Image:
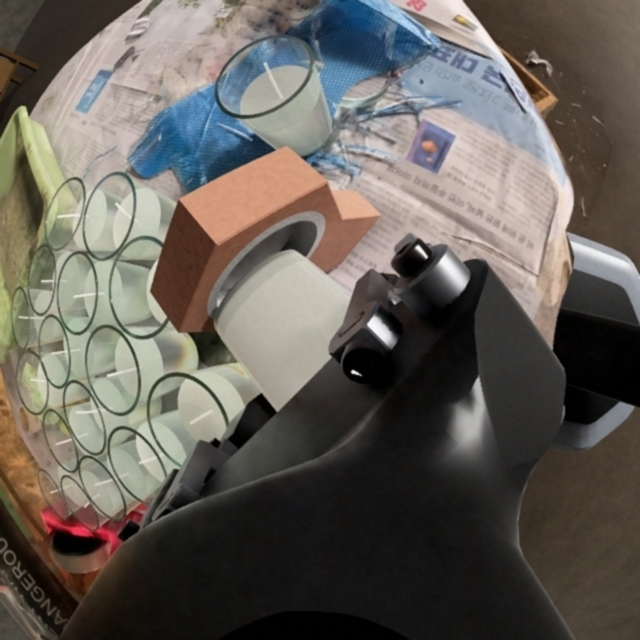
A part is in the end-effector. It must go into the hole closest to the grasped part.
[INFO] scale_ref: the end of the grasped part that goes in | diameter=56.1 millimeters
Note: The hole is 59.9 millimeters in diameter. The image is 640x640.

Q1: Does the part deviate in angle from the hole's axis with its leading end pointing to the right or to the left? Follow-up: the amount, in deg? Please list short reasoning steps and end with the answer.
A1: Leading end at x=255, y=289
30 mm back along its center line: x=299, y=335
If it were straight, that would be at x=297, y=337
The difference has a component of 2.5 px to the right
At about 2.19 px/mm, that's 2.5 / 2.19 = 1.1 mm
Its back end leans asin(1.1 / 30) = 2° that way, so its leading end points to the left
Final answer: Left, 2°

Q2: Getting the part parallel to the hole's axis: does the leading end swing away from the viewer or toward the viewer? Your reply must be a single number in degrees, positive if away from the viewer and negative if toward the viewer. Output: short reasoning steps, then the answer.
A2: If it were straight, the part would be seen about 71° from end-on
It's seen about 72° from end-on
Its back end leans 72 - 71 = 1° away from the viewer, so its leading end points toward the viewer
Final answer: 1

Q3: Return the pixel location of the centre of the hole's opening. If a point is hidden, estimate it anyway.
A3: x=269, y=269

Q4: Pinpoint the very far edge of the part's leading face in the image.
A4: x=266, y=299

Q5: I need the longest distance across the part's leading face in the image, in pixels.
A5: 112 px

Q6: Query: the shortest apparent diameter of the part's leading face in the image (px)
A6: 36 px

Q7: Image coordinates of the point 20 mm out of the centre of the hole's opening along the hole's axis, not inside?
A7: x=297, y=300

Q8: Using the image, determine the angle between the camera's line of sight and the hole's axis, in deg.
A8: 70°

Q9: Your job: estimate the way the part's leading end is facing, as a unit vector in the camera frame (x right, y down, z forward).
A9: [-0.69, -0.71, 0.12]

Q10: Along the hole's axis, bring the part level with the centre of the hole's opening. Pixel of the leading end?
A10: x=252, y=286

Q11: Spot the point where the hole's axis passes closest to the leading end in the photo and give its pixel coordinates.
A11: x=272, y=272
